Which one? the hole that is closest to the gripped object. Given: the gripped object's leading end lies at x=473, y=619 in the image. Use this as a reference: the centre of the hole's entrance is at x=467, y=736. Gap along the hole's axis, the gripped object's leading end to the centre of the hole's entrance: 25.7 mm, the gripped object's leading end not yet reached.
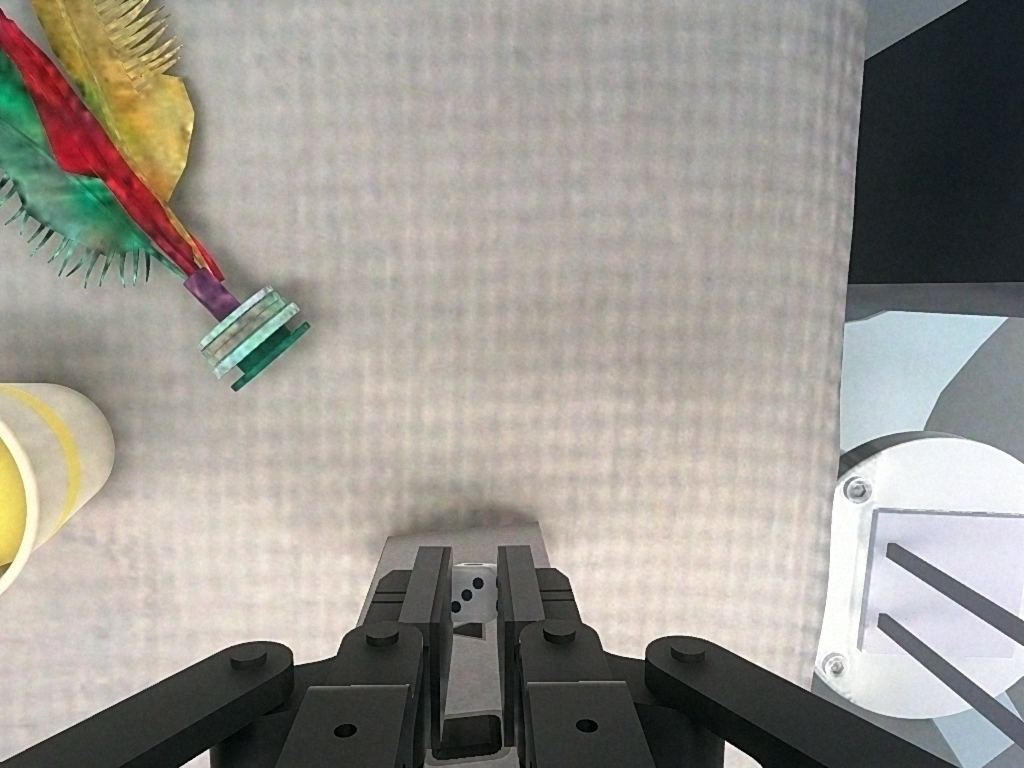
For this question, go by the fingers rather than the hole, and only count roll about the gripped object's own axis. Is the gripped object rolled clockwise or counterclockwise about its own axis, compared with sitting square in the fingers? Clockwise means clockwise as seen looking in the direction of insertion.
Clockwise
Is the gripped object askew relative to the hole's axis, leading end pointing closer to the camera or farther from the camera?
Closer
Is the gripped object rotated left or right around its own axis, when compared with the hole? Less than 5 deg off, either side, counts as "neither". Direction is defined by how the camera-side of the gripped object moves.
Left
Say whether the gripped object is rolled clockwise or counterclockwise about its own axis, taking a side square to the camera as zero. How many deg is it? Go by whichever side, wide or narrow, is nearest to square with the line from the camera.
14 deg clockwise
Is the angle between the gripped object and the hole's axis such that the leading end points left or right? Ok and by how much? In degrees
6 deg left
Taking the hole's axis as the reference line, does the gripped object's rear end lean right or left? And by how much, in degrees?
6 deg right
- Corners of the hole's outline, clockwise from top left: x=434, y=720, x=500, y=713, x=502, y=753, x=430, y=761
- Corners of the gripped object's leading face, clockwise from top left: x=441, y=623, x=455, y=615, x=504, y=616, x=493, y=624
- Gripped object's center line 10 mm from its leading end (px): x=473, y=570
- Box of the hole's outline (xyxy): [430, 713, 502, 761]
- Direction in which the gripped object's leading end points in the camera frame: [0.01, 0.99, -0.16]
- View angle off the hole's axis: 58 deg
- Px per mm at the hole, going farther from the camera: 2.7
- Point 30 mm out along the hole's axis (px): x=453, y=602
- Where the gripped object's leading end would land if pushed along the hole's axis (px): x=485, y=734
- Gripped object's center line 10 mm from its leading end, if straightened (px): x=469, y=574
